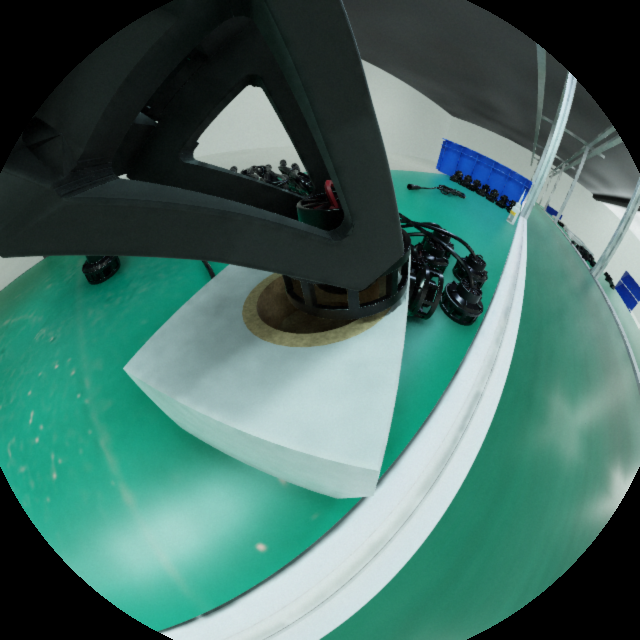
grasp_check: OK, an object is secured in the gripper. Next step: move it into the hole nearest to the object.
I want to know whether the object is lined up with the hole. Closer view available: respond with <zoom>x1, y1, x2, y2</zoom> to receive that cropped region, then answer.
<zoom>180, 110, 510, 440</zoom>
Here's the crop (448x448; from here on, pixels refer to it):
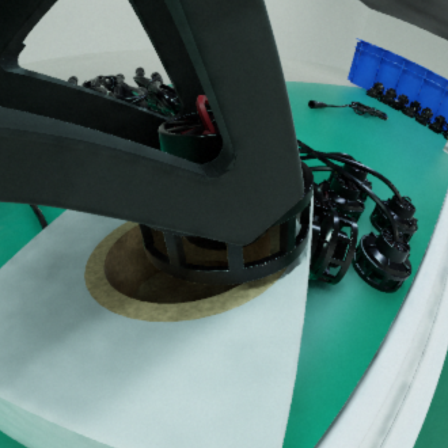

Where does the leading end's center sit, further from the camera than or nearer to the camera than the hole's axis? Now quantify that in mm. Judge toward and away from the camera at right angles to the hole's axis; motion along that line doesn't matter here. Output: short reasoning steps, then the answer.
Leading end at (225, 229), hole at (185, 245)
Gap along the axis ≈ 3.2 mm
Pushed straight in, it lands at (227, 241)
Its miss has a component of 1.2 px nearer to the camera
Scale that way ≈ 2.2 px/mm
Offset = 1.2 / 2.2 = 0.5 mm
=> 0.5 mm nearer

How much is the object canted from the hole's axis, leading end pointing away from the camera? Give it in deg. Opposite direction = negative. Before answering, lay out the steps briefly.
If it were straight, the object would be seen about 60° from end-on
It's seen about 57° from end-on
Its back end leans 60 - 57 = 3° nearer to the camera, so its leading end points further from the camera
=> 3
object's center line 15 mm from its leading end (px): (219, 169)
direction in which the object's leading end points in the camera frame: [0.15, 0.74, 0.66]
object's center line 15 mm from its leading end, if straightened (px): (218, 168)
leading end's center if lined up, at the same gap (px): (183, 234)
